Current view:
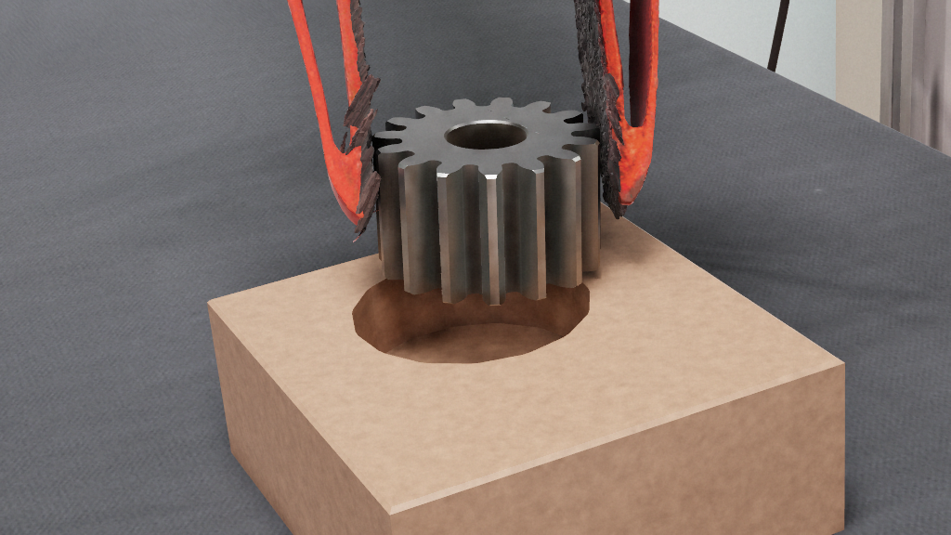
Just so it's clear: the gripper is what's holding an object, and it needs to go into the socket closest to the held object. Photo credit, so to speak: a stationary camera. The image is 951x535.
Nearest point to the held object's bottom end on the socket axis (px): (469, 292)
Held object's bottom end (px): (490, 259)
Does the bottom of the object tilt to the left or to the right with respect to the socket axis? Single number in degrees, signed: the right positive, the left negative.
-3.0
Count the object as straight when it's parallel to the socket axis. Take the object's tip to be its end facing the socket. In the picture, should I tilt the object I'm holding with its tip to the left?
No
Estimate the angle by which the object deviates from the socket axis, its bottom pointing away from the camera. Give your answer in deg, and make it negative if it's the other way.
-1.2
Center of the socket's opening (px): (471, 306)
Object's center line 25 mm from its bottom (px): (486, 135)
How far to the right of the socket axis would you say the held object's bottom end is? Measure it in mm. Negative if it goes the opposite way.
+4.4
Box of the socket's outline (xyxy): [353, 254, 589, 363]
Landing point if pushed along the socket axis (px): (491, 272)
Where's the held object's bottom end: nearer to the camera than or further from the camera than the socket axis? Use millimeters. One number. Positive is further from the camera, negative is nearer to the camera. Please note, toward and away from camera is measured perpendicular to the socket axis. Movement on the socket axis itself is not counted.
+13.4
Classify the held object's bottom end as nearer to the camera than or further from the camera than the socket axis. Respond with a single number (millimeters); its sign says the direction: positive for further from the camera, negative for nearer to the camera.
+13.4
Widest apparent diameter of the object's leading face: 221 px
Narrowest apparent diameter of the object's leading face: 90 px
